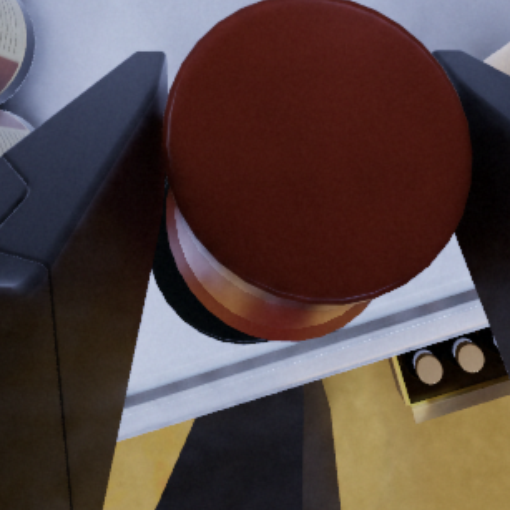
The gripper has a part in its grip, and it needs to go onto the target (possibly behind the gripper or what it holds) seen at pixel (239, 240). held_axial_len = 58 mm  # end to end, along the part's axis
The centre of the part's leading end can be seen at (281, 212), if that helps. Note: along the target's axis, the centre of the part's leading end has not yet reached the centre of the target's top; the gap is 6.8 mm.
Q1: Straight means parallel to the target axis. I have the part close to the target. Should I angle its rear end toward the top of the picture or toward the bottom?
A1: Bottom
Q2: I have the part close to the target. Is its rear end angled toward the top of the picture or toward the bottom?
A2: Top
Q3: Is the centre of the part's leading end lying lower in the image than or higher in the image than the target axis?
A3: Higher
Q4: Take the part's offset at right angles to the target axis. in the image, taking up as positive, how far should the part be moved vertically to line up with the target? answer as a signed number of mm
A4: -5.0 mm
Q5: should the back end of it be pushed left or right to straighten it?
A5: left
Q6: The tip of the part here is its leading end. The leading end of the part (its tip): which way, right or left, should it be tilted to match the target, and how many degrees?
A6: Right, 6°
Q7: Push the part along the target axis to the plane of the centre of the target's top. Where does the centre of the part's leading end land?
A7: (282, 210)
